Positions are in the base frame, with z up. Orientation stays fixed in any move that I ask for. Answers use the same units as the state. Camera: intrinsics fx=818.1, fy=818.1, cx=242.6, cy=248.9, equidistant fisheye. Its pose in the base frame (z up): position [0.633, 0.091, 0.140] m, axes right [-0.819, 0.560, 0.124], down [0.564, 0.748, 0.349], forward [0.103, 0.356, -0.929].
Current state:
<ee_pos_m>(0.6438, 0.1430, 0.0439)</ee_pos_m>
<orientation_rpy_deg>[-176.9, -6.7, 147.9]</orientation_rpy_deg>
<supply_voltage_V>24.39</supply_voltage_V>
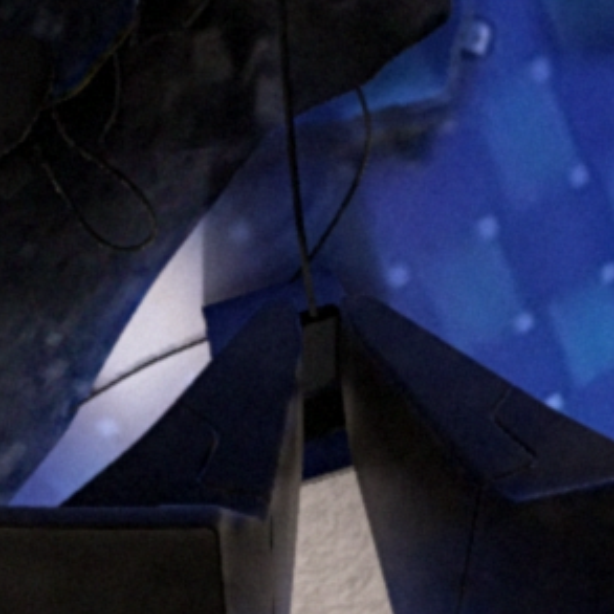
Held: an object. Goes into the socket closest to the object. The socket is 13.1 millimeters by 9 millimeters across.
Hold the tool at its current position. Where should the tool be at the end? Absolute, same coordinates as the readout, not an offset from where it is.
(0.6438, 0.1430, 0.0439)
